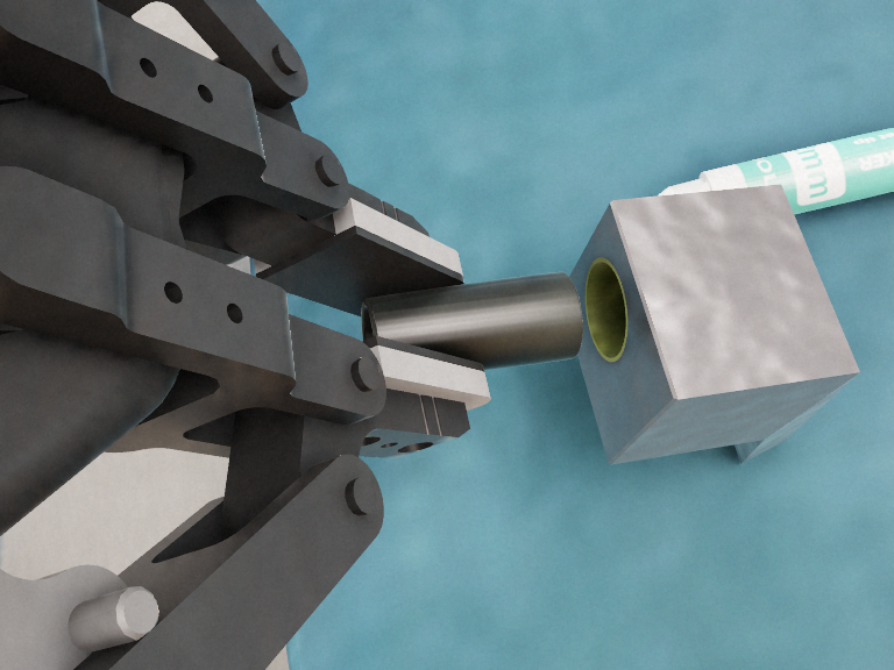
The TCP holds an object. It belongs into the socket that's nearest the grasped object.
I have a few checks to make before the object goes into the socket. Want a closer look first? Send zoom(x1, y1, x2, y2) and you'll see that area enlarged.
zoom(250, 80, 660, 490)
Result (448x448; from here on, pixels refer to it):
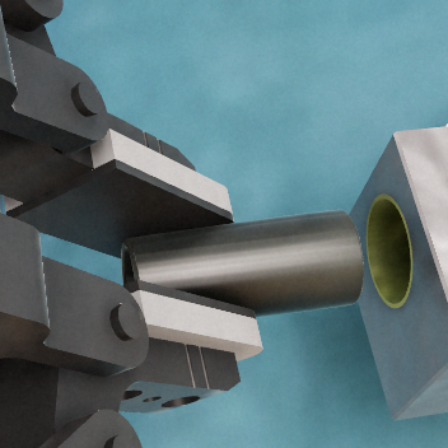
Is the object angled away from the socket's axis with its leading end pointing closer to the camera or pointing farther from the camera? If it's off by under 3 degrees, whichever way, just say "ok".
ok
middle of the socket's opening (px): (388, 251)
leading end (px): (345, 257)
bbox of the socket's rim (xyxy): [367, 198, 410, 303]
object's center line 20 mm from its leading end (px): (238, 271)
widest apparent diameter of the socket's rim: 106 px
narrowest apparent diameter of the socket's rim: 41 px
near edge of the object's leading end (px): (363, 254)
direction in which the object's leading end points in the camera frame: [0.97, -0.13, 0.23]
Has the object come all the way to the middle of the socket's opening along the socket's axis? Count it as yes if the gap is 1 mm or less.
no
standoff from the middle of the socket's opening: 7.8 mm
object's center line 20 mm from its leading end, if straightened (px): (238, 270)
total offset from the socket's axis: 0.9 mm
